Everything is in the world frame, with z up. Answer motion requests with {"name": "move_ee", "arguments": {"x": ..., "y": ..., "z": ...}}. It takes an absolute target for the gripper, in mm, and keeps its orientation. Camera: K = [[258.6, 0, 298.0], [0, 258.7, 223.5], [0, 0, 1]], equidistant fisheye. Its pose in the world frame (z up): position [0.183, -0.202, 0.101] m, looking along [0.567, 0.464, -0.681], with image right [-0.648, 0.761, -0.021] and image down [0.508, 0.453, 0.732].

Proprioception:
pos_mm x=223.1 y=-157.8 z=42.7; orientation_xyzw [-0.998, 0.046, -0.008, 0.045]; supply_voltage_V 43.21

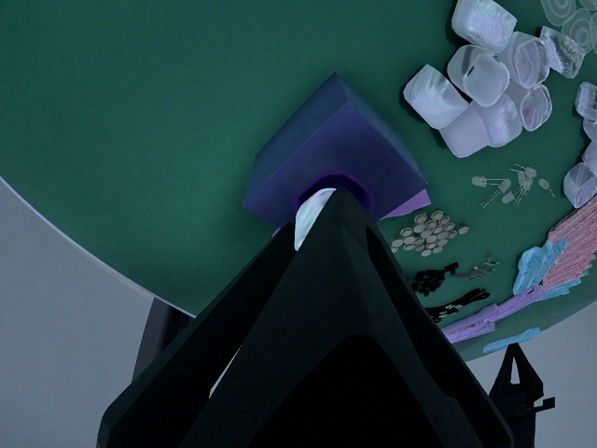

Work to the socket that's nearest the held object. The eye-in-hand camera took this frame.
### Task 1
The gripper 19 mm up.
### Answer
{"name": "move_ee", "arguments": {"x": 223.1, "y": -157.8, "z": 61.7}}
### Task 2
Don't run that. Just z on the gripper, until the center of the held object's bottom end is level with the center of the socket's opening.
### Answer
{"name": "move_ee", "arguments": {"x": 223.1, "y": -157.8, "z": 41.4}}
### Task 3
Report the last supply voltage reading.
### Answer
43.21 V
